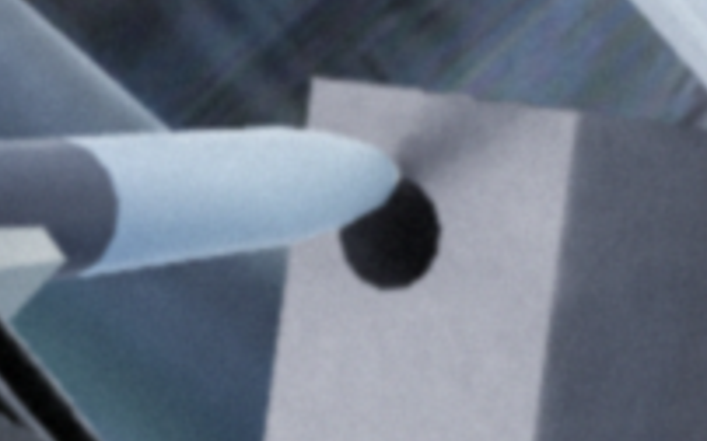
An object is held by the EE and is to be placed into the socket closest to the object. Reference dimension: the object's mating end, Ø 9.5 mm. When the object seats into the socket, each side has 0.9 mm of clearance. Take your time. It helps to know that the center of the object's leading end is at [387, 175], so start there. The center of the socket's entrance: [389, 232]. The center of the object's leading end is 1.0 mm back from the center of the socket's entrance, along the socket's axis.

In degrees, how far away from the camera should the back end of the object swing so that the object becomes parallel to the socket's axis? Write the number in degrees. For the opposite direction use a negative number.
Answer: +10

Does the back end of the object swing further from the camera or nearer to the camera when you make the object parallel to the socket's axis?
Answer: Further

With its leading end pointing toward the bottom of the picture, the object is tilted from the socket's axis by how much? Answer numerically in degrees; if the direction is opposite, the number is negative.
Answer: -4

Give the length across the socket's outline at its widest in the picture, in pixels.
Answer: 116 px

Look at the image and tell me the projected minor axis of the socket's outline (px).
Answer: 99 px

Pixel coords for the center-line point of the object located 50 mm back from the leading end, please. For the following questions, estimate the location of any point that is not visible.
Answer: [179, 194]

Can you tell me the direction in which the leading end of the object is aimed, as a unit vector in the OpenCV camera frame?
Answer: [0.43, 0.02, 0.90]

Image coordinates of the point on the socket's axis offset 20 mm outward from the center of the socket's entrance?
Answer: [282, 227]

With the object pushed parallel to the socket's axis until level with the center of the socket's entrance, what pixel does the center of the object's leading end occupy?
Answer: [392, 175]

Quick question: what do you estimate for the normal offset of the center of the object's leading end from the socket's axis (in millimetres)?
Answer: 6 mm
